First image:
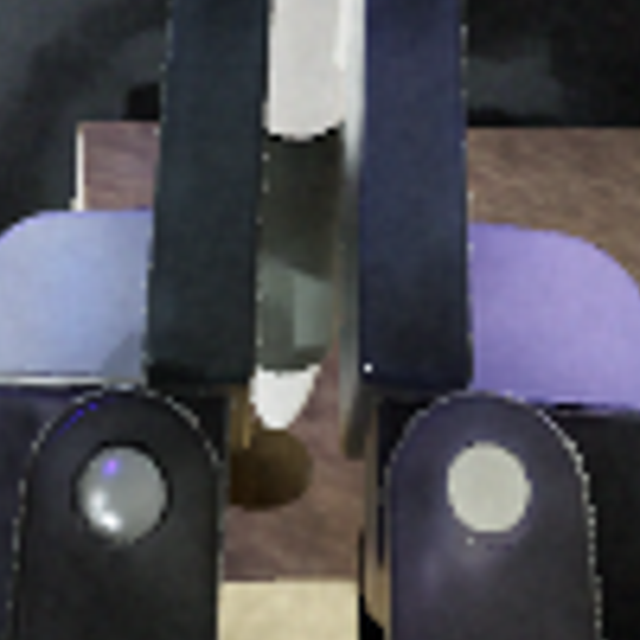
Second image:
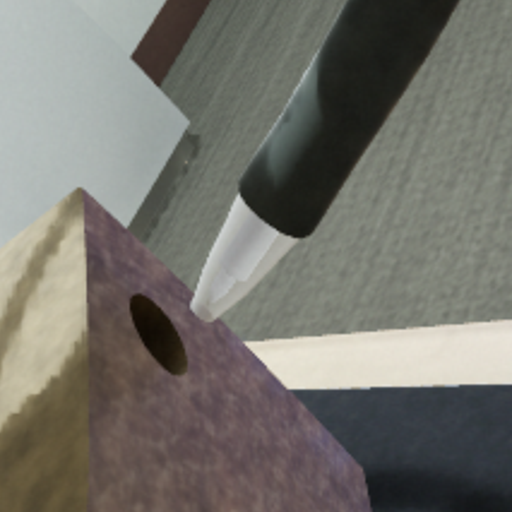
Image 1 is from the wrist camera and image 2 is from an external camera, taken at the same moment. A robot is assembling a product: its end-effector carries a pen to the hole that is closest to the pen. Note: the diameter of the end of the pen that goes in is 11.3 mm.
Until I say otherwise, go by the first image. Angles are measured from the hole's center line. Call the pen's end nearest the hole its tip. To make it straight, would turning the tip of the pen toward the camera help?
Yes
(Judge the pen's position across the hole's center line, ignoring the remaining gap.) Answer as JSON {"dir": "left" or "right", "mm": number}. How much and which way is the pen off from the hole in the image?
{"dir": "right", "mm": 2}
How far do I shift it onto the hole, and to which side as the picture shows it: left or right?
2 mm to the left
